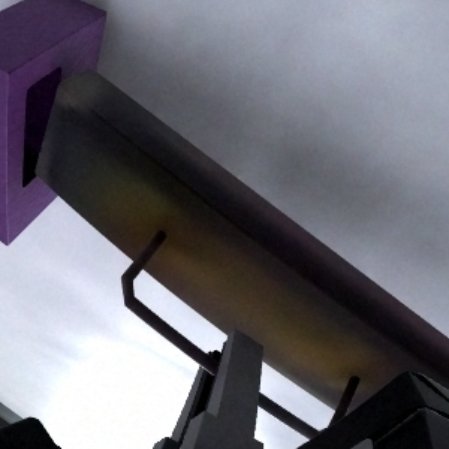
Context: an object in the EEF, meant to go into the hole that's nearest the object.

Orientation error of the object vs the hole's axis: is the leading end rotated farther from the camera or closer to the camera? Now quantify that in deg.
Farther, 0.2°
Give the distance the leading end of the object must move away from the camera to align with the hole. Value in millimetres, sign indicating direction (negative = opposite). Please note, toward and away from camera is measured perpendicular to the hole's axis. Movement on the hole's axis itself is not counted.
-2.1
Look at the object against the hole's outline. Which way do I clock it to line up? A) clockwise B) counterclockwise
B
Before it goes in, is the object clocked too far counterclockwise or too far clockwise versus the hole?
clockwise
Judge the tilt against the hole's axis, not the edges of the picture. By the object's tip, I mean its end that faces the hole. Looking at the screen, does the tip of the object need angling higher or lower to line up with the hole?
Lower
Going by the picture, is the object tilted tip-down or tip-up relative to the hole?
tip-up
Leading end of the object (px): (59, 122)
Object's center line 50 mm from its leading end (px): (145, 195)
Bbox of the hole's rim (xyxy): [22, 64, 62, 189]
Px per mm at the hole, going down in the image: 2.3
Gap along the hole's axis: 4.9 mm
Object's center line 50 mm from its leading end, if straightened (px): (158, 177)
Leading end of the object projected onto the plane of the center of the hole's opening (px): (50, 117)
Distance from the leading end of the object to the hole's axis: 7.8 mm
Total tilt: 10.1°
